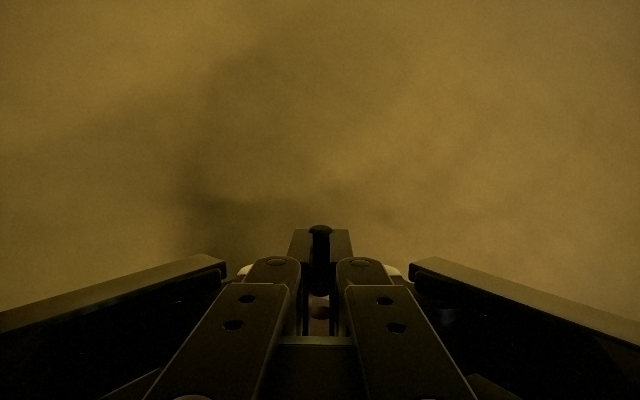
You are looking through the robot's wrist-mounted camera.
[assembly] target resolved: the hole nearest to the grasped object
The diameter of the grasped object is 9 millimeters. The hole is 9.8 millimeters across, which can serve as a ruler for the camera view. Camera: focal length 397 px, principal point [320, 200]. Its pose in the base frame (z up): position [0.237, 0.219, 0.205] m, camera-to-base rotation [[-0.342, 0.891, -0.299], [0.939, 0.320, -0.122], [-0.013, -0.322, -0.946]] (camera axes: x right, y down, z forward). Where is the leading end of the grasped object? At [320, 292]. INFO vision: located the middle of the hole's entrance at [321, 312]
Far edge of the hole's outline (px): [321, 306]
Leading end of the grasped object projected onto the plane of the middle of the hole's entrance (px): [320, 317]

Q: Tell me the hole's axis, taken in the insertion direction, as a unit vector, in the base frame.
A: [0.79, 0.28, -0.54]

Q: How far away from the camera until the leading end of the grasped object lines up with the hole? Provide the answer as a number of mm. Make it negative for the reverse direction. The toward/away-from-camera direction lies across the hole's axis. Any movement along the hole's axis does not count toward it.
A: 3.4

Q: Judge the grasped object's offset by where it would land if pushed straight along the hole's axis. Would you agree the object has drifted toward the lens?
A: Yes

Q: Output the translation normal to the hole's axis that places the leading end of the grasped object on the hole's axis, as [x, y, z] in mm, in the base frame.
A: [-1.9, -0.1, -2.9]

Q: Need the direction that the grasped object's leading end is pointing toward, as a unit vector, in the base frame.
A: [0.79, 0.27, -0.55]
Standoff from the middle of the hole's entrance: 9.8 mm
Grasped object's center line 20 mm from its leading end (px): [320, 240]
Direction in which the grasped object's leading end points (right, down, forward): [-0.01, 0.97, 0.25]
